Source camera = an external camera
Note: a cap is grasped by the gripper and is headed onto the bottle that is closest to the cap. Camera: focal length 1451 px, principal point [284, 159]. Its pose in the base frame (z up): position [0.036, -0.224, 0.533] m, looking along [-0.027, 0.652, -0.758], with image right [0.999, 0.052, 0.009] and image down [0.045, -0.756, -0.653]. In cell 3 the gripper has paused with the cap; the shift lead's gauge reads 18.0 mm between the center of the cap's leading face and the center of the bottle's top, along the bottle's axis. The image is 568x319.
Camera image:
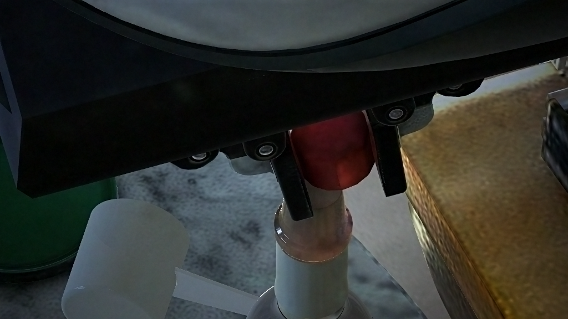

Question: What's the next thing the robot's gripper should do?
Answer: Tilt the cap's back end 11° right and 4° farther from the camera, pivoting on its leading end. Move the cap 6.7 mm left and 3.0 mm farther from the camera. Then guide it straight on.
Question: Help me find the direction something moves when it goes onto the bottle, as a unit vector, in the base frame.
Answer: [0.00, 0.00, -1.00]
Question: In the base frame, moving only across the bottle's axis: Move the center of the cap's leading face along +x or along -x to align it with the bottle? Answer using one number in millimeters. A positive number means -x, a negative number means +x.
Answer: 6.7
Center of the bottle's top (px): [314, 186]
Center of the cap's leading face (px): [336, 158]
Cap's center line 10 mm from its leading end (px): [331, 138]
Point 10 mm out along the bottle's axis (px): [315, 166]
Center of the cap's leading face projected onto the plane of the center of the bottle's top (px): [334, 195]
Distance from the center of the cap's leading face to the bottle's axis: 7.3 mm
